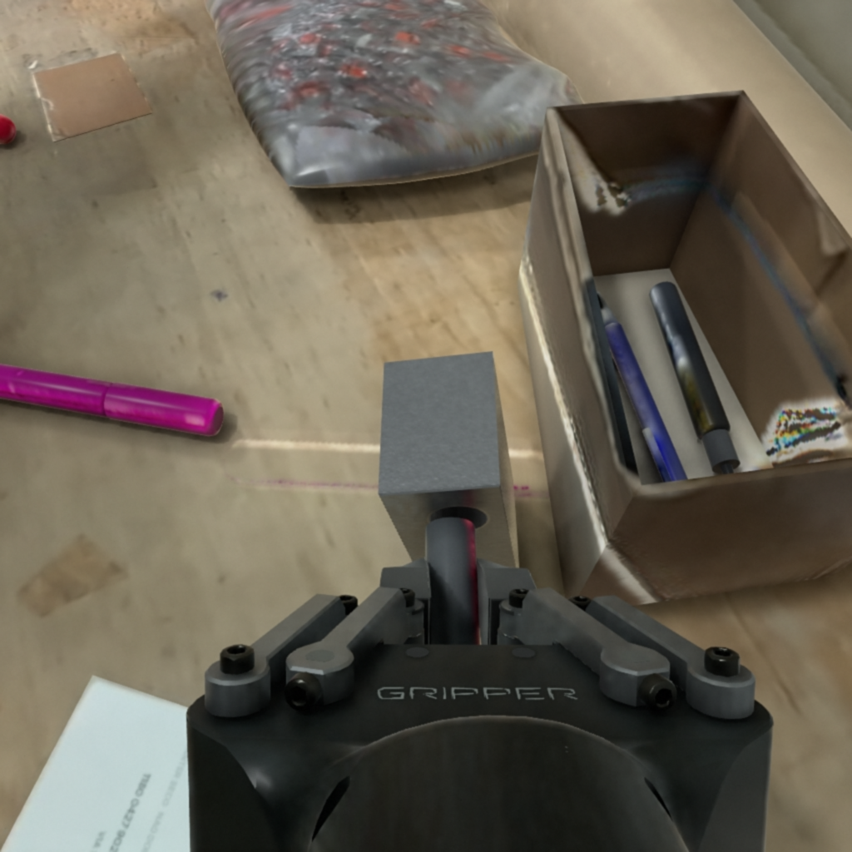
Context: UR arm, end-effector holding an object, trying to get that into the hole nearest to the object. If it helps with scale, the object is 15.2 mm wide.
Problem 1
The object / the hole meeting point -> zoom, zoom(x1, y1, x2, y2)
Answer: zoom(370, 450, 570, 650)
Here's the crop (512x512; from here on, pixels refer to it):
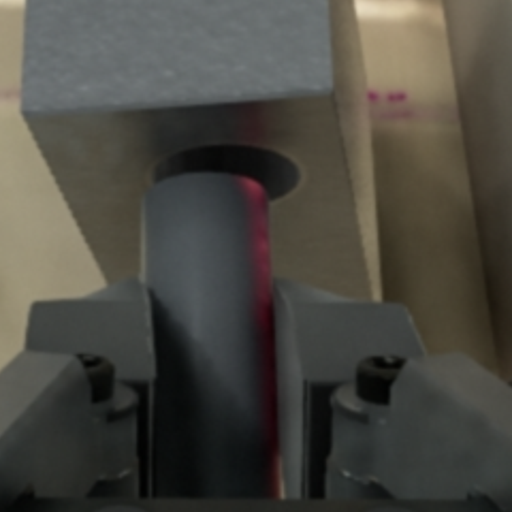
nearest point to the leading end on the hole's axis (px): [226, 200]
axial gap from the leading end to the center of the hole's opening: 3.0 mm
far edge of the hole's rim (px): [226, 208]
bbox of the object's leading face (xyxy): [141, 172, 269, 227]
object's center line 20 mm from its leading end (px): [209, 358]
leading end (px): [205, 200]
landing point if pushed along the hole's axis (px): [205, 177]

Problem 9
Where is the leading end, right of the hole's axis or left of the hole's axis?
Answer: left

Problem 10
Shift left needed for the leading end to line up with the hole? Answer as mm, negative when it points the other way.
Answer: -2.5
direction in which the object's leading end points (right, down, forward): [0.00, -0.83, 0.55]
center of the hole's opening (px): [226, 177]
